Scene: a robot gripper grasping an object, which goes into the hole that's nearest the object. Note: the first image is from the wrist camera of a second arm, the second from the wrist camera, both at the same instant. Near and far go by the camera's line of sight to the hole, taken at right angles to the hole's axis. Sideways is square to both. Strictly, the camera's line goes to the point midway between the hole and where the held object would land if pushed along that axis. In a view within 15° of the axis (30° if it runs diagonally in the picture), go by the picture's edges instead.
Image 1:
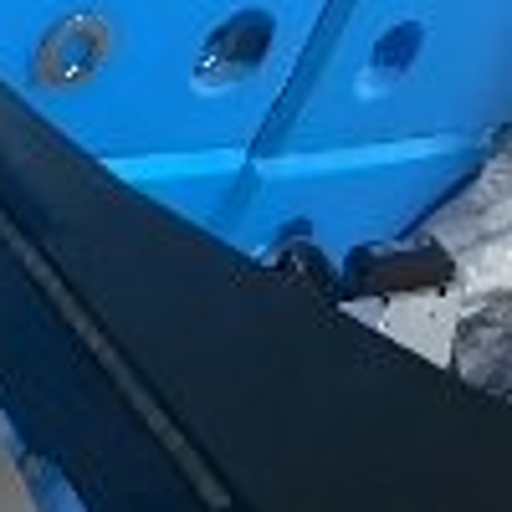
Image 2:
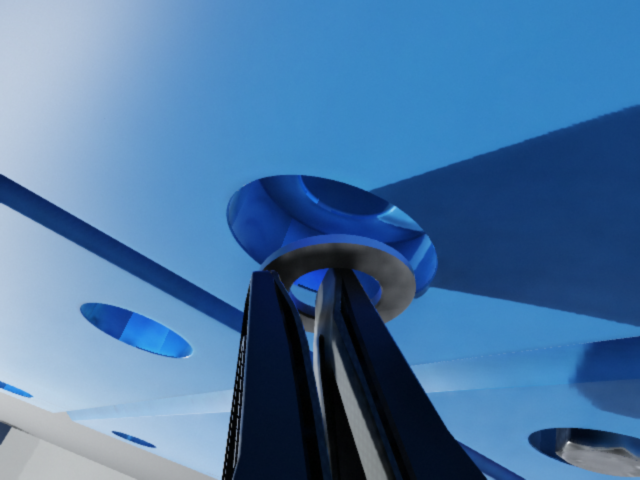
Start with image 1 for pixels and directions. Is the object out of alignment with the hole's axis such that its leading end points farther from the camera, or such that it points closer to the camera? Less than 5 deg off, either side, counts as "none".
none
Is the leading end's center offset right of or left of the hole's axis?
Left
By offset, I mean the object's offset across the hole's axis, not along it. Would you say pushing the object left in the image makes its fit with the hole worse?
Yes
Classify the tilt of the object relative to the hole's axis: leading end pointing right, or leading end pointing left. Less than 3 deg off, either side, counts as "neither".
Right
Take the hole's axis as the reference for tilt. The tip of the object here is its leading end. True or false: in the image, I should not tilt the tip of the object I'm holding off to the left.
False
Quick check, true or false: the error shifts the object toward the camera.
True
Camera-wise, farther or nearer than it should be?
Nearer
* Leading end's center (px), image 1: (281, 254)
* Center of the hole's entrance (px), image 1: (280, 249)
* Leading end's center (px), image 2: (335, 284)
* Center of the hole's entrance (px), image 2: (327, 247)
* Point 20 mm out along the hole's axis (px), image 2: (295, 344)
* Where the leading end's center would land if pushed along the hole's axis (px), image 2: (341, 263)
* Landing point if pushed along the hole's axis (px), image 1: (275, 247)
